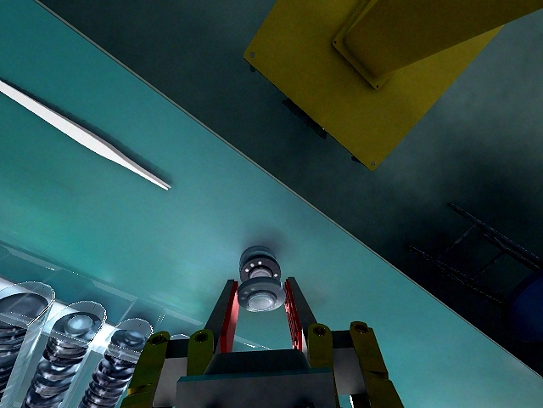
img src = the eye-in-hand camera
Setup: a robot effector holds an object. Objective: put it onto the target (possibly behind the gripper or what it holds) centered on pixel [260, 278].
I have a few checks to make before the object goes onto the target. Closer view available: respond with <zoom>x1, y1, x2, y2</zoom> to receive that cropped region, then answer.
<zoom>200, 220, 300, 320</zoom>
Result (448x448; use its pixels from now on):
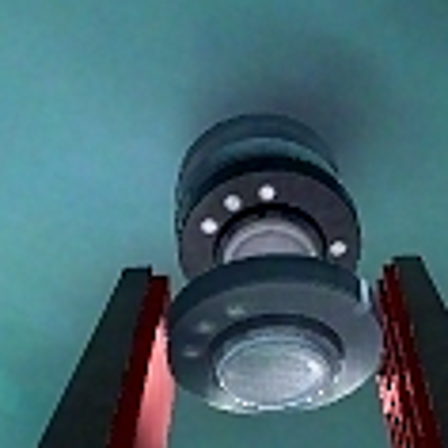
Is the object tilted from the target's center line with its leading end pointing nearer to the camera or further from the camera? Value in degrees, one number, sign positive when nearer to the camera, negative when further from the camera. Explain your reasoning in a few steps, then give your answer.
Leading end at [274, 323]
10 mm back along its center line: [276, 380]
If it were straight, that would be at [275, 369]
The difference has a component of 12.2 px further from the camera
At about 5.08 px/mm, that's 12.2 / 5.08 = 2.4 mm
Its back end leans asin(2.4 / 10) = 14° that way, so its leading end points nearer to the camera
So: 14
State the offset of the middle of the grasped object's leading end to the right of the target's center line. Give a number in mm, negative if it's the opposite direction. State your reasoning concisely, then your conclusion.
Leading end at [274, 323], target at [271, 265]
Gap along the axis ≈ 23.3 mm
Pushed straight on, it lands at [271, 235]
Its miss has a component of 1.4 px to the right
Scale that way ≈ 5.25 px/mm
Offset = 1.4 / 5.25 = 0.3 mm
So: 0.3
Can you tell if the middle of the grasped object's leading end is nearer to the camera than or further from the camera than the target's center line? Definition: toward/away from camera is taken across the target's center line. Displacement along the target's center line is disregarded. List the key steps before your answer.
Leading end at [274, 323], target at [271, 265]
Gap along the axis ≈ 23.3 mm
Pushed straight on, it lands at [271, 235]
Its miss has a component of 30.0 px nearer to the camera
Scale that way ≈ 4.42 px/mm
Offset = 30.0 / 4.42 = 6.8 mm
So: Nearer
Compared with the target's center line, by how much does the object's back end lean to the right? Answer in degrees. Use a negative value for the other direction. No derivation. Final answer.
0
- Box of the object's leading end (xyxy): [164, 251, 382, 386]
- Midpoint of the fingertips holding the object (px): [275, 332]
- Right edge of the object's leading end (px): [382, 317]
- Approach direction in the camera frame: [-0.07, -0.33, 0.94]
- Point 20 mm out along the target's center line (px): [273, 341]
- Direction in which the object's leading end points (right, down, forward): [-0.07, -0.54, 0.84]
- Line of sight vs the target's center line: 38 deg
